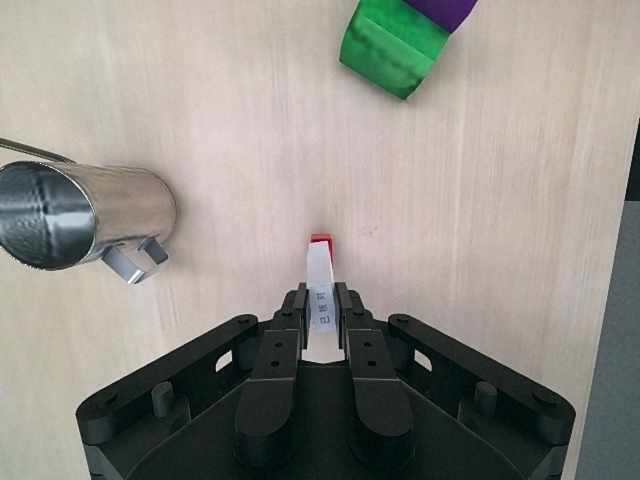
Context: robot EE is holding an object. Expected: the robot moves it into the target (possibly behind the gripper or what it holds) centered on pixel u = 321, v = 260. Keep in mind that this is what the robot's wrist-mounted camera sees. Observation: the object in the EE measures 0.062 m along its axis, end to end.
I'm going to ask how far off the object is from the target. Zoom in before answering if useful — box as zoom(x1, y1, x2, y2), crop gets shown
zoom(260, 200, 400, 340)
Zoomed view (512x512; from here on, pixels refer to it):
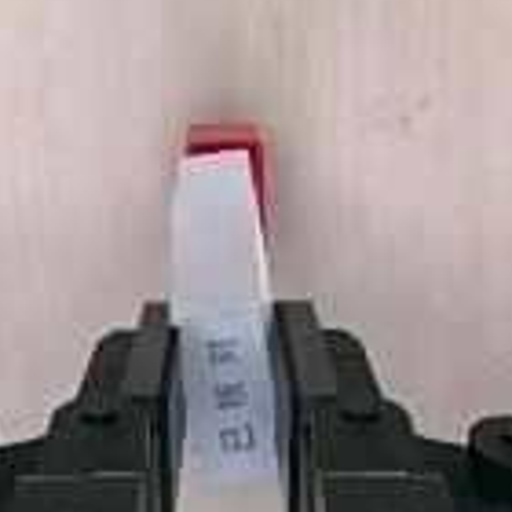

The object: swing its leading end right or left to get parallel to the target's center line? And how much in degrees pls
1° left

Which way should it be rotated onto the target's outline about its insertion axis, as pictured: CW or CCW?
CW

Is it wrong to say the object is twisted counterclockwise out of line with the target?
No
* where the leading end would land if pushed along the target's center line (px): (224, 218)
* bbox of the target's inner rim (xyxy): [189, 143, 261, 294]
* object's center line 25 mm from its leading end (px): (226, 281)

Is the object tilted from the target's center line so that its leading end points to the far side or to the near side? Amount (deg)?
11° to the near side

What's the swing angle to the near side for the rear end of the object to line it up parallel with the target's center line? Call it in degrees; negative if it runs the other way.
11

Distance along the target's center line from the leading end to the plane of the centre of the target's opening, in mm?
Hard to tell at this size: roughly 0 to 7 mm. A closer look would help.
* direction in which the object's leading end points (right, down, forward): [-0.01, -0.38, 0.92]
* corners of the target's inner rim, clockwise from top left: (189, 145), (259, 143), (261, 292), (193, 294)
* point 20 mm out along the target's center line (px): (228, 247)
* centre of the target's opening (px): (226, 220)
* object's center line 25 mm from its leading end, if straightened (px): (227, 259)
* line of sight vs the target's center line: 16°

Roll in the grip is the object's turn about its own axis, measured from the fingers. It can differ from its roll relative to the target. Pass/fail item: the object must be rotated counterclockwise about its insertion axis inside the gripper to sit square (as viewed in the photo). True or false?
False

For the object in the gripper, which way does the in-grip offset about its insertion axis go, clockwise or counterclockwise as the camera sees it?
counterclockwise
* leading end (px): (225, 223)
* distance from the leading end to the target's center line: 0.5 mm
